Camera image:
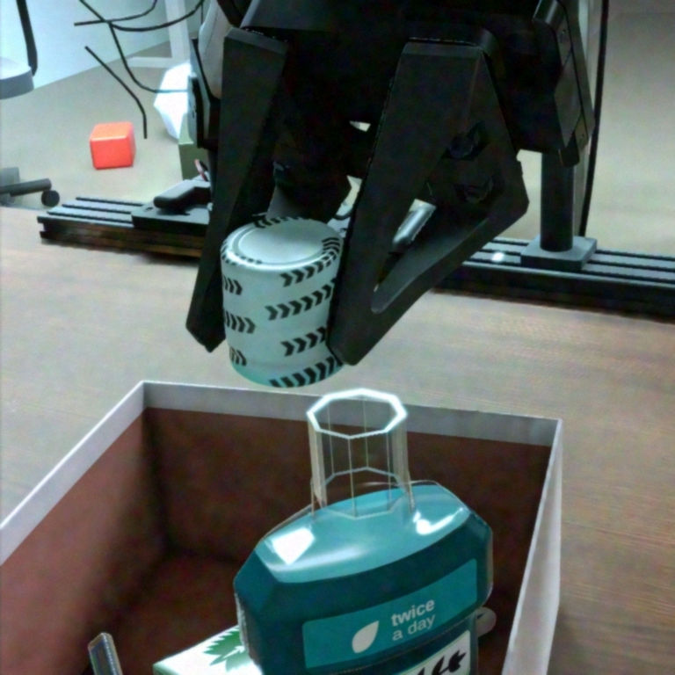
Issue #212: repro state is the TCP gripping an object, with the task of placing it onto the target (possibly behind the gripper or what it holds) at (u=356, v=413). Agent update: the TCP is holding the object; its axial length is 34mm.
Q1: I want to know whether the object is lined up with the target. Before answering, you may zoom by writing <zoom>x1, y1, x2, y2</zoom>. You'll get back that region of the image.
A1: <zoom>100, 180, 460, 540</zoom>
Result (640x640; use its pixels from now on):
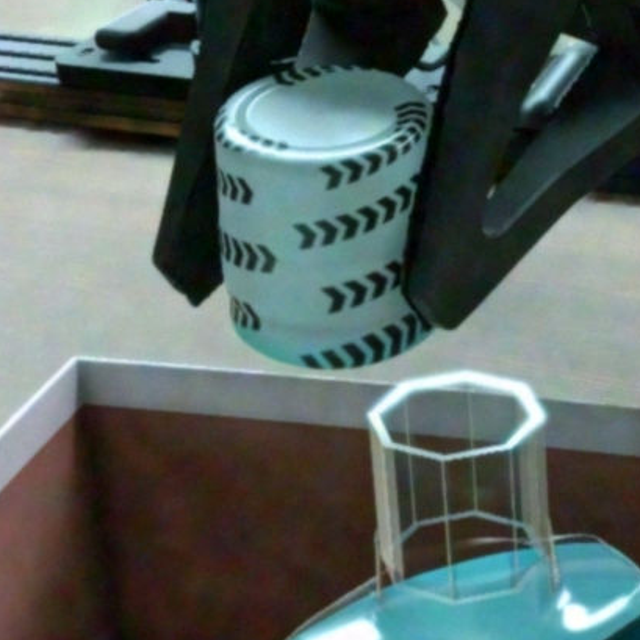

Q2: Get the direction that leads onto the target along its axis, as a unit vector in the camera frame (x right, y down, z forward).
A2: [0.06, 0.90, 0.42]

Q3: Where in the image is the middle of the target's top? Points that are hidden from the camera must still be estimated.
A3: x=455, y=415

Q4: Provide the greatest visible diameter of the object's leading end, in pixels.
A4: 217

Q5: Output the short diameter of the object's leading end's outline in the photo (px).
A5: 119

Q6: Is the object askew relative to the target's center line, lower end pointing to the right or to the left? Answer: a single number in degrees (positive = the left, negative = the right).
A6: 1

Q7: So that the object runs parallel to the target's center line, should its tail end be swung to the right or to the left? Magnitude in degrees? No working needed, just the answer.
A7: 1 degree left

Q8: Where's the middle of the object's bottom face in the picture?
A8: x=339, y=311

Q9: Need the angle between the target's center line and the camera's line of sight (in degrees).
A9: 61

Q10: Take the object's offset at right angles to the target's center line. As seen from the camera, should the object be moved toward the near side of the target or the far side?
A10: near

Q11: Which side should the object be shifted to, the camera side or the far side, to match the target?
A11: The camera side, 4.8 mm.

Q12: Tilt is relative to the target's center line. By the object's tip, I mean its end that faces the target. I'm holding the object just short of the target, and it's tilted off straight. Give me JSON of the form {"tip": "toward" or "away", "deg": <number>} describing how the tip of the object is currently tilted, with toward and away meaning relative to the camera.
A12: {"tip": "away", "deg": 7}

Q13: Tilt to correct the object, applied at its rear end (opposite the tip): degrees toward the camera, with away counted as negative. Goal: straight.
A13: -7°

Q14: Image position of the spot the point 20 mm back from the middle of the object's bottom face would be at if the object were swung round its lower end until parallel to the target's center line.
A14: x=328, y=188

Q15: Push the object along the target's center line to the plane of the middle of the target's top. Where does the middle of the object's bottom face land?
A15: x=348, y=408

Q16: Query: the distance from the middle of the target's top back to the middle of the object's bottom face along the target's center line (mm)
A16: 16.5
